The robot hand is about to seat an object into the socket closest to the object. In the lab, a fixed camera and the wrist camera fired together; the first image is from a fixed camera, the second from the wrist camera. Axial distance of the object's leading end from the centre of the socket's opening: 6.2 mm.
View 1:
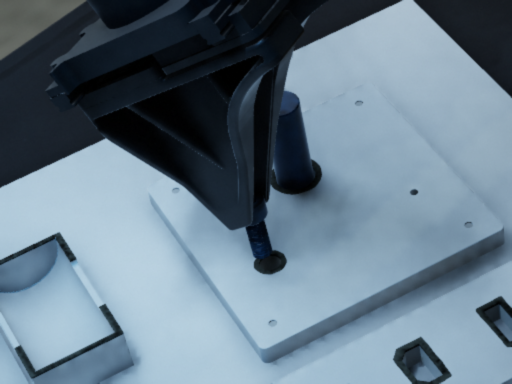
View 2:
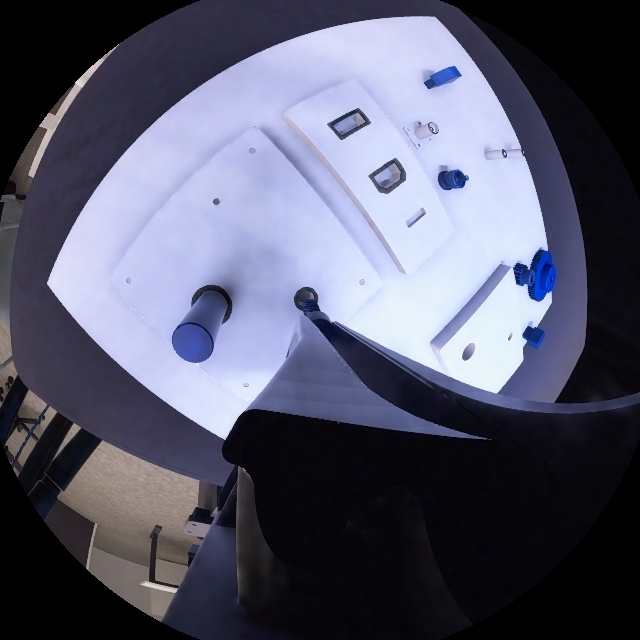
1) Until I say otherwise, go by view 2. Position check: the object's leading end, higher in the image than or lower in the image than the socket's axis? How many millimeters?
2 mm lower
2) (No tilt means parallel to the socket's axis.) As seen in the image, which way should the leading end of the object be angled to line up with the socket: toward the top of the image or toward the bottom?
bottom
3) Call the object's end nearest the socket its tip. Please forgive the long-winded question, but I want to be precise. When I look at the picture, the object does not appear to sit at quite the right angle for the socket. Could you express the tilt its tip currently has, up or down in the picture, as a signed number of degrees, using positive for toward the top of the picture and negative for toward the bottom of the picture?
+4°
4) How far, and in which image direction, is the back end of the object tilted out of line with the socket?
5° to the left
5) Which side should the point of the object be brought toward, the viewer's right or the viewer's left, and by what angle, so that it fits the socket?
The viewer's left, 5°
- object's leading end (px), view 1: (262, 253)
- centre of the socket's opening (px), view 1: (270, 262)
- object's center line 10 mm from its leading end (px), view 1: (257, 234)
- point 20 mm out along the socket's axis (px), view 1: (262, 228)
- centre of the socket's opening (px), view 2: (306, 299)
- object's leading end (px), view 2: (310, 306)
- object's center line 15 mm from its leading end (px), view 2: (314, 319)
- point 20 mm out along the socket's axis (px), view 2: (315, 311)
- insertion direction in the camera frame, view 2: [-0.26, -0.36, 0.90]
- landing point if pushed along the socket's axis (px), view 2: (307, 302)
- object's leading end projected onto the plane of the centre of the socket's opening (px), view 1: (265, 263)
